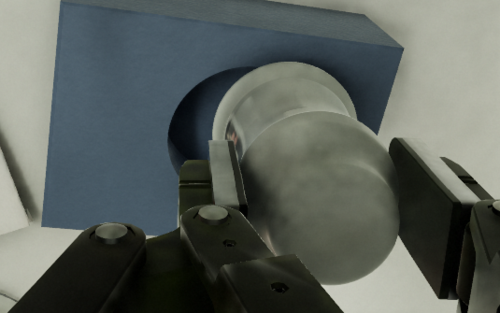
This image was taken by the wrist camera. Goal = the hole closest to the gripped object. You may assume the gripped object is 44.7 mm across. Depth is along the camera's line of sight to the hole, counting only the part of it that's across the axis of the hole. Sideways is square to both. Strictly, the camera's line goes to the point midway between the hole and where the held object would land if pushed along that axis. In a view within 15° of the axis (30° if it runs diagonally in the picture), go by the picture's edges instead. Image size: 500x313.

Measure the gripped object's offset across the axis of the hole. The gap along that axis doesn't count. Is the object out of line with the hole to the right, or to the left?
right
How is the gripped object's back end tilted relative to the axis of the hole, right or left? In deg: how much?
0°
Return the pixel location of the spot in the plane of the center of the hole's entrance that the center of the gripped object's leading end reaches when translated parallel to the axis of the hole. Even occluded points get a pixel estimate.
[279, 121]
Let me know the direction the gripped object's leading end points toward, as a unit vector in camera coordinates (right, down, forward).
[-0.04, -0.29, 0.96]
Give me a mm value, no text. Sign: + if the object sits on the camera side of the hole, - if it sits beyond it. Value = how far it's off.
0.9
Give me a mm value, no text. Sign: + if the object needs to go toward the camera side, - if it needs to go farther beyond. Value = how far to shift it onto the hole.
-0.9
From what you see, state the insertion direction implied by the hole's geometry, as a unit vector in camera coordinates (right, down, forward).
[-0.11, -0.42, 0.90]
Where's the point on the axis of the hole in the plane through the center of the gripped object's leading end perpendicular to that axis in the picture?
[248, 150]
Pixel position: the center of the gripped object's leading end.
[284, 132]
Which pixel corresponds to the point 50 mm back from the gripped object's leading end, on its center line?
[317, 194]
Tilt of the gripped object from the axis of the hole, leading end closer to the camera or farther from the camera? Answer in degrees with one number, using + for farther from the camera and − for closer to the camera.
9
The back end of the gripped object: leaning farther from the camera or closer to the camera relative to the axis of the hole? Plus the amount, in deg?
closer, 9°
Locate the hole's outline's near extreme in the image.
[214, 74]
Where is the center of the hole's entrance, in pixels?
[244, 139]
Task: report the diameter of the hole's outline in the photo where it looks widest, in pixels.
154 px
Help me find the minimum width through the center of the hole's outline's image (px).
135 px
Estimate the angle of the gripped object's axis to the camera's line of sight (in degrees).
20°
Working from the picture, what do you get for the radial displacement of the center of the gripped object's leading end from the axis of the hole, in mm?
12.4 mm
